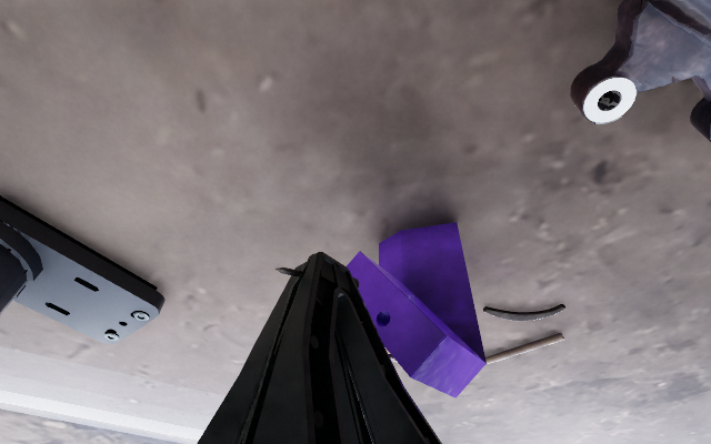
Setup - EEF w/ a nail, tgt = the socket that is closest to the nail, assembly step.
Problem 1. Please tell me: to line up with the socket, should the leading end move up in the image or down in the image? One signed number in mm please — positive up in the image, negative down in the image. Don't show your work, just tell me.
-4.2

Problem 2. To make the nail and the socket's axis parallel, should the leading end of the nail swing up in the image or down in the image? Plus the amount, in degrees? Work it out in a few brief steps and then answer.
Leading end at (353, 284)
30 mm back along its center line: (285, 271)
If it were straight, that would be at (287, 241)
The difference has a component of 26.0 px down in the image
At about 4.08 px/mm, that's 26.0 / 4.08 = 6.4 mm
Its rear end leans asin(6.4 / 30) = 12° that way, so its leading end points up in the image
Answer: down, 12°

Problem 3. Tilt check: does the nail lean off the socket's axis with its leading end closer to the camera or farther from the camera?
farther

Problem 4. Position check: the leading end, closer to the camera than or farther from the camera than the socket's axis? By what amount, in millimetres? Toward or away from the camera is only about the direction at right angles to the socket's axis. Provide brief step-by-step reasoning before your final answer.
Leading end at (353, 284), socket at (383, 318)
Gap along the axis ≈ 30.4 mm
Pushed straight in, it lands at (401, 315)
Its miss has a component of 14.0 px closer to the camera
Scale that way ≈ 2.35 px/mm
Offset = 14.0 / 2.35 = 6.0 mm
Answer: closer, 6.0 mm
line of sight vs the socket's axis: 36°
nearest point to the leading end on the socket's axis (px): (333, 288)
